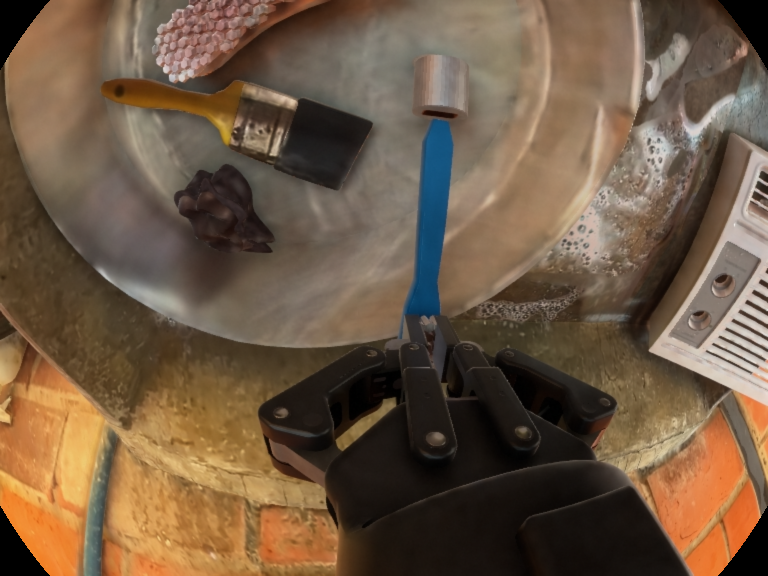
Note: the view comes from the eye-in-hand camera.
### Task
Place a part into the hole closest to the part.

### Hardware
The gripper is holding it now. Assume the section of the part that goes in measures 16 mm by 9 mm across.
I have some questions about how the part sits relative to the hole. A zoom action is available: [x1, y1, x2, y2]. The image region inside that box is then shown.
[370, 50, 540, 220]
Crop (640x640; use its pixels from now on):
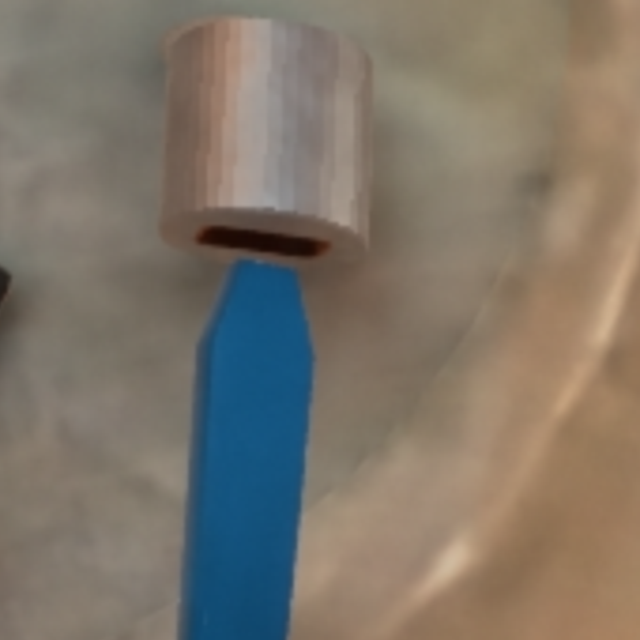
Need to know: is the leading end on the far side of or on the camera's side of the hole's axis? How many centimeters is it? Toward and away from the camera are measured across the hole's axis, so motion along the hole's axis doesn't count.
Camera's side, 0.3 cm
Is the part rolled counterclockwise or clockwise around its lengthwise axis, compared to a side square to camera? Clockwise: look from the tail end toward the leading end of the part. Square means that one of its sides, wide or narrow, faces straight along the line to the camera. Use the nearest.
Clockwise
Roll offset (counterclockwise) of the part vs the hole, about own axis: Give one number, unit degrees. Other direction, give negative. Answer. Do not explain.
-8.4
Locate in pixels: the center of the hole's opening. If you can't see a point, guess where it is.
(262, 242)
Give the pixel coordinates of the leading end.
(261, 265)
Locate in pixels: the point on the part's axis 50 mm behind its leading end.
(235, 608)
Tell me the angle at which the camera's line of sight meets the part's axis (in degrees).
76.4°
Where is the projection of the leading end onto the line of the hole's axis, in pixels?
(260, 271)
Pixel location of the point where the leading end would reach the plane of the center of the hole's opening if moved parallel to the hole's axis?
(262, 235)
